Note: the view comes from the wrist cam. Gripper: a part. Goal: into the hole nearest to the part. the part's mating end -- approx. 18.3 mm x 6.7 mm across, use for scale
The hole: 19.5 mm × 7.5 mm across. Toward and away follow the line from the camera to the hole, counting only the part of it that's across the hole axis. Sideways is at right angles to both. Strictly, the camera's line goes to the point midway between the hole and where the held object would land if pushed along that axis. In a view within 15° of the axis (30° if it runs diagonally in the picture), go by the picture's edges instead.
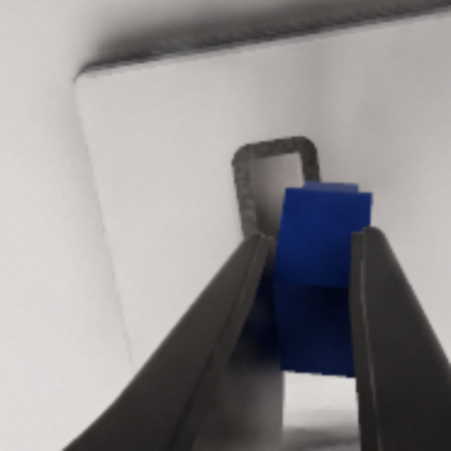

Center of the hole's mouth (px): (283, 224)
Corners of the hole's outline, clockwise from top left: (246, 159), (301, 151), (318, 284), (266, 292)
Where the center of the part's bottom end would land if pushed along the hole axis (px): (314, 228)
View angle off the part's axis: 18 degrees
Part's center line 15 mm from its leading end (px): (320, 293)
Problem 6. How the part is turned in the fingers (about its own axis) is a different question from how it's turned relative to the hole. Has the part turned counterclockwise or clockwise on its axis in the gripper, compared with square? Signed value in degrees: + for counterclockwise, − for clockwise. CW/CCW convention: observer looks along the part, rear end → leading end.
-7
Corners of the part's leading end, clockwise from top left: (304, 180), (358, 184), (347, 321), (295, 317)
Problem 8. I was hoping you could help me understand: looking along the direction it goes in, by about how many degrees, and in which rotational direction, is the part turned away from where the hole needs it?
11° clockwise
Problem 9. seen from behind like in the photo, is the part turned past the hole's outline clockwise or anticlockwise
clockwise
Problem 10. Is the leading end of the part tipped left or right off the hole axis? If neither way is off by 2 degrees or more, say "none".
Right
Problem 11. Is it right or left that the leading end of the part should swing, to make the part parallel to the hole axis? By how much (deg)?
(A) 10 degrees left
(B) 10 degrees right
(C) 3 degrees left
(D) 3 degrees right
A
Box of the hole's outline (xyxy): [246, 151, 318, 292]
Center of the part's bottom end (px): (326, 252)
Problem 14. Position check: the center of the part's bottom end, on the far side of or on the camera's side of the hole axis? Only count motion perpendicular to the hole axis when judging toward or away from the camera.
Far side
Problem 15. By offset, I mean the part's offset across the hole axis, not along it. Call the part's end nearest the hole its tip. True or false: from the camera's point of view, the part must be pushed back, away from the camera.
False
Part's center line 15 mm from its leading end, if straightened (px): (344, 290)
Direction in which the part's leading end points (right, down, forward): [0.16, -0.35, 0.92]
